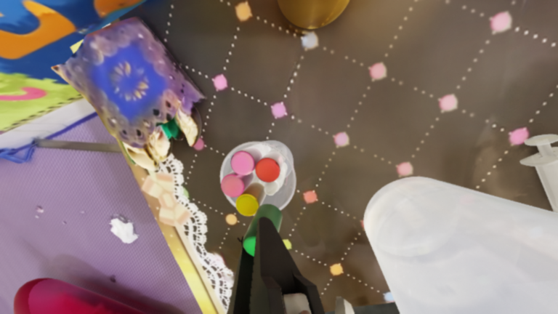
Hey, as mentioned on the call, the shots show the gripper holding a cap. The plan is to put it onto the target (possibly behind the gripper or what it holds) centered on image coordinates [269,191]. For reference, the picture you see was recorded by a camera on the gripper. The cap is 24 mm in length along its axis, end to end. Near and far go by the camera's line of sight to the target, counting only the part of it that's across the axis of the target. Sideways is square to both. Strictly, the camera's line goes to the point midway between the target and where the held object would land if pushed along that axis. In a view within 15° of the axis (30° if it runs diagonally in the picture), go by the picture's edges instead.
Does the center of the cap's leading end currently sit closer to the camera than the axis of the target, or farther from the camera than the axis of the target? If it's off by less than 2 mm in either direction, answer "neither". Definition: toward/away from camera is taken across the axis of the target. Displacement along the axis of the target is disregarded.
Farther

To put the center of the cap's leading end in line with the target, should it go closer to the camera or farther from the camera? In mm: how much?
Closer, 7.2 mm

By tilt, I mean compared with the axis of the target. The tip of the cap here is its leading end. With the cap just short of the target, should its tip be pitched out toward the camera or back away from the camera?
Back away from the camera

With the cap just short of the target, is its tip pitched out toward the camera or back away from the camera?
Out toward the camera
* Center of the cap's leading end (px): (269, 214)
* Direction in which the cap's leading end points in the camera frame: [0.19, -0.37, 0.91]
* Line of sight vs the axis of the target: 24.6°
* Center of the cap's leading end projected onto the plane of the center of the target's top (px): (273, 203)
